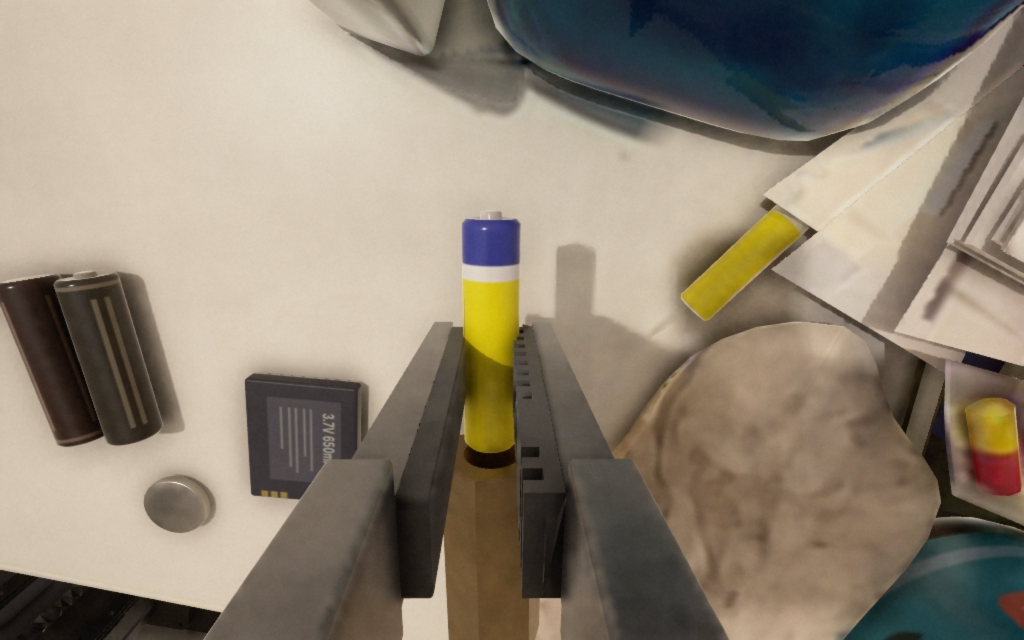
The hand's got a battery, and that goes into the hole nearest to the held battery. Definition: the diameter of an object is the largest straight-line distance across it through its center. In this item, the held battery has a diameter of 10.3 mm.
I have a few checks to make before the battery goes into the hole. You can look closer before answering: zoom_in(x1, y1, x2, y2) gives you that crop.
zoom_in(380, 280, 660, 560)
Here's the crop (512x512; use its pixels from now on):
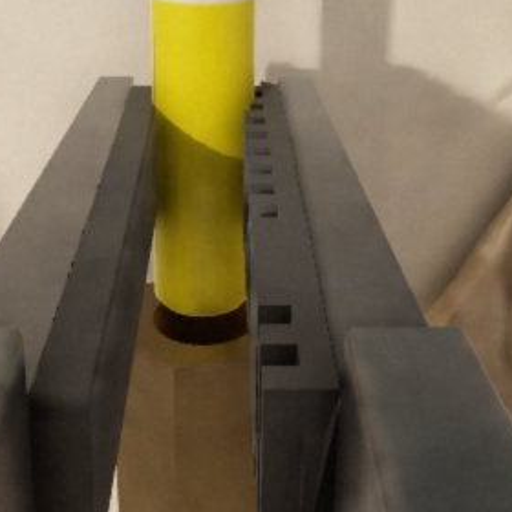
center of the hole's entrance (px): [205, 316]
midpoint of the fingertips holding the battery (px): [205, 134]
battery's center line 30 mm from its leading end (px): [203, 21]
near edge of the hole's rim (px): [205, 345]
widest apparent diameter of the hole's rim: 104 px
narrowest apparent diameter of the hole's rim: 55 px
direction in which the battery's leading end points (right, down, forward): [-0.01, 0.97, 0.26]
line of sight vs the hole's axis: 59.2°
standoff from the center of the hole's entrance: 1 mm
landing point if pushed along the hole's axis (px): [203, 306]
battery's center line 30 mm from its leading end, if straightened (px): [198, 22]
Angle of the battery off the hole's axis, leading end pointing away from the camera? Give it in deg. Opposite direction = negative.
-1.0
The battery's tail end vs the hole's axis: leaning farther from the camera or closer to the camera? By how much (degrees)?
farther, 1.0°
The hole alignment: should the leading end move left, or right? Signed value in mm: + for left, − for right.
0
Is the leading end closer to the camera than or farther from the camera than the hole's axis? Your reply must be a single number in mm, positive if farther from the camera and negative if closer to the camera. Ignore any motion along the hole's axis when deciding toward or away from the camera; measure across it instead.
2
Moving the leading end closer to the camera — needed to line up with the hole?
yes
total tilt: 1.3°
